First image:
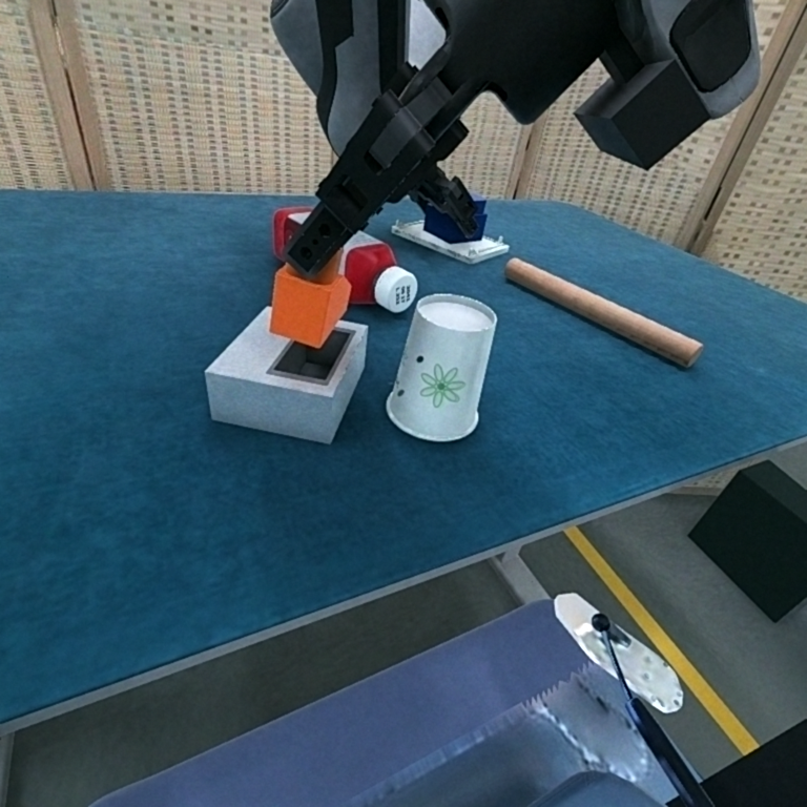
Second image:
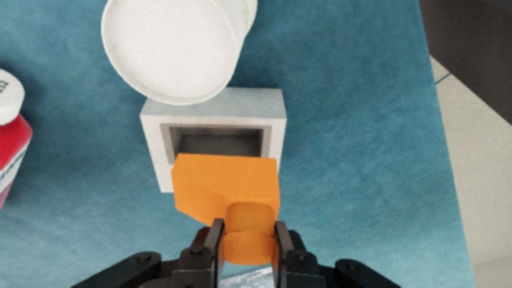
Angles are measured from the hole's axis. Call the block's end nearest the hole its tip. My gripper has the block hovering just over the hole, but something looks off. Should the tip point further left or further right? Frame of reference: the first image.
Further right.
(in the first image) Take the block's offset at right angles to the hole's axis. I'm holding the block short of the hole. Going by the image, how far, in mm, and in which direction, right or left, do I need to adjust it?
3.1 mm, right
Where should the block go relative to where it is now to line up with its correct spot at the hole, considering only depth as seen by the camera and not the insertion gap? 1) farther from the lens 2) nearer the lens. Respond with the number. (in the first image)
1
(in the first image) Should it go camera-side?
No.
